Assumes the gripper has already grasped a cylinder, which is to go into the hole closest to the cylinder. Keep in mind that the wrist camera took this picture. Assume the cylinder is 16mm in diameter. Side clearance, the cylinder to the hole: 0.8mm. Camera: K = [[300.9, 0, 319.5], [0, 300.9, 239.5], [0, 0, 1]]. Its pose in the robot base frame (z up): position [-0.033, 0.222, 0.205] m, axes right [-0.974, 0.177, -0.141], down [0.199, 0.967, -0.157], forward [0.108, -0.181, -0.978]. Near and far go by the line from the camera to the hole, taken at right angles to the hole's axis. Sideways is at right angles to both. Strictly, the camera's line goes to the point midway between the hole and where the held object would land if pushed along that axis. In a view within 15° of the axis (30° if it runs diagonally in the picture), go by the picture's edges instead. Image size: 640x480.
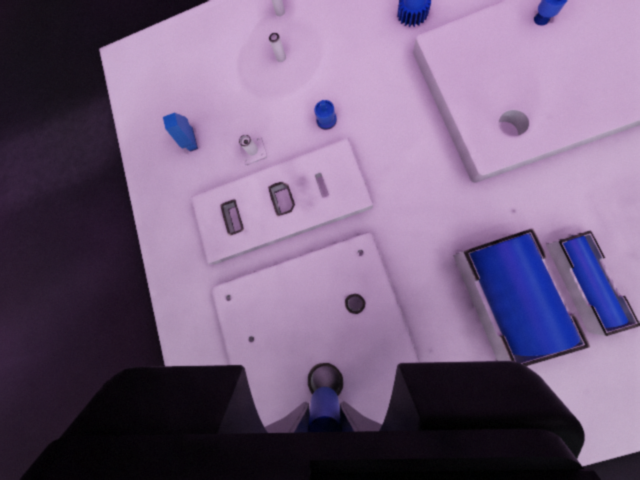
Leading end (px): (324, 401)
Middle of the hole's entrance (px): (325, 381)
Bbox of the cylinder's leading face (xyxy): [310, 386, 338, 416]
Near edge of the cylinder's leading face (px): (329, 387)
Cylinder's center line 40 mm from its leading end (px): (325, 429)
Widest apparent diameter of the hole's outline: 32 px
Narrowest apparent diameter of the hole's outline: 29 px
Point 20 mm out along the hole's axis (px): (320, 393)
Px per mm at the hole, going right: 1.7
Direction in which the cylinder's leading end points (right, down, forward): [0.01, 0.21, 0.98]
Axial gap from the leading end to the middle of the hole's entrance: 4.8 mm
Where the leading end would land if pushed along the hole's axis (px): (325, 398)
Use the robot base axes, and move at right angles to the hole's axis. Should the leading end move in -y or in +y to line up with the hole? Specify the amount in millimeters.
-y, 8.9 mm
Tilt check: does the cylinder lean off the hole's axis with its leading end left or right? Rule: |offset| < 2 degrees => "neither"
Left
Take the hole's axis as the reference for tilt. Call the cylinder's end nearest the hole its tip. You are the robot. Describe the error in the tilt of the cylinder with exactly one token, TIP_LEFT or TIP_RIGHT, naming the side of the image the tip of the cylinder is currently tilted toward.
TIP_LEFT
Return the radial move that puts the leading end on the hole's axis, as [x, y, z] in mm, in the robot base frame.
[-1.5, -8.9, 0.0]
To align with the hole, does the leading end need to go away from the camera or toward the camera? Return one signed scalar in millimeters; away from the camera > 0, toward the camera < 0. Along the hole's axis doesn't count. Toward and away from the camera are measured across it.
-8.4
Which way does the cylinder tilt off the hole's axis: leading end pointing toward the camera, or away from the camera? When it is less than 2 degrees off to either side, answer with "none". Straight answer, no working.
Away
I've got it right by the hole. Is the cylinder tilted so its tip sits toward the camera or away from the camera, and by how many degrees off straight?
Tip away from the camera, 6°
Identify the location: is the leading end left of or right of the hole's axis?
Right
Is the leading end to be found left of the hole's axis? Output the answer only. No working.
No
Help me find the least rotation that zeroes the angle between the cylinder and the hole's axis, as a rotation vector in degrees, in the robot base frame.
[-2, 8, 0]
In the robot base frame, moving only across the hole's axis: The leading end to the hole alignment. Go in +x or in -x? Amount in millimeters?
-x, 1.5 mm
